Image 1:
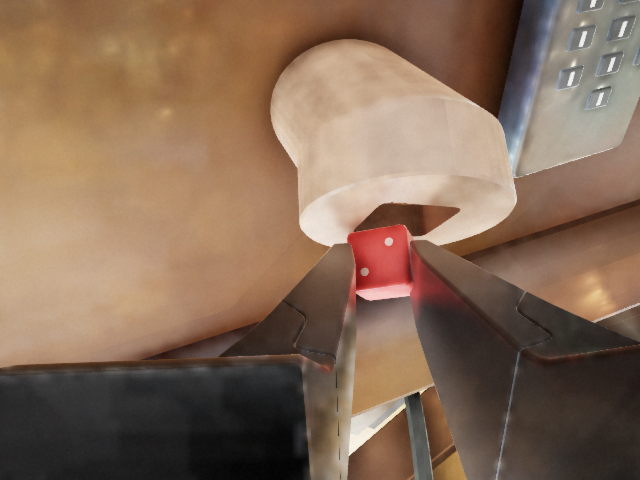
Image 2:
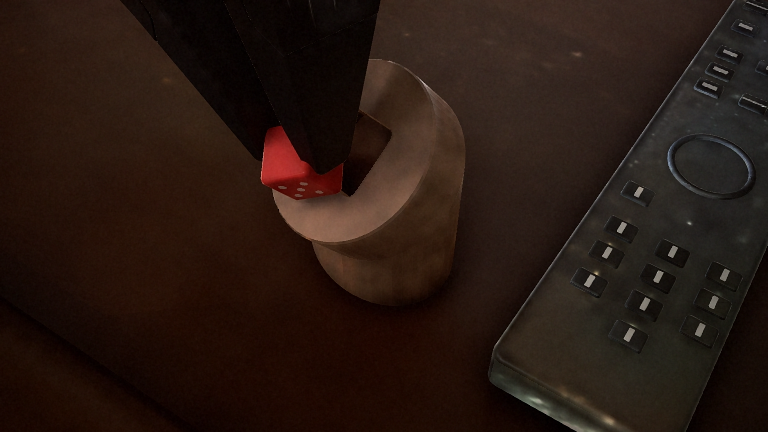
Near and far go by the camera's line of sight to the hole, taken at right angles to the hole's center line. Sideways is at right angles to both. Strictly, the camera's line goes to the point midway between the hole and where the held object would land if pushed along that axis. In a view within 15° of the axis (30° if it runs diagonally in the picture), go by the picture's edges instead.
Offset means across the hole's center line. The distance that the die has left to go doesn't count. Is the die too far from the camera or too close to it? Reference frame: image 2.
Too far from the camera, by 2.7 mm.
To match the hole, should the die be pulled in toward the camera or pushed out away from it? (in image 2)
Pulled in
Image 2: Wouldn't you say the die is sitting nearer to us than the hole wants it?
No
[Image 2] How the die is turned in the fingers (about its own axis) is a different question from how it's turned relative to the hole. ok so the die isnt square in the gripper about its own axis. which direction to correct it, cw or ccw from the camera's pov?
cw
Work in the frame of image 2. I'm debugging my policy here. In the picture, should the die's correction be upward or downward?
Upward
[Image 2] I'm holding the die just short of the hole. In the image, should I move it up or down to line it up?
up
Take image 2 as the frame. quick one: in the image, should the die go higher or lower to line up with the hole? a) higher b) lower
a
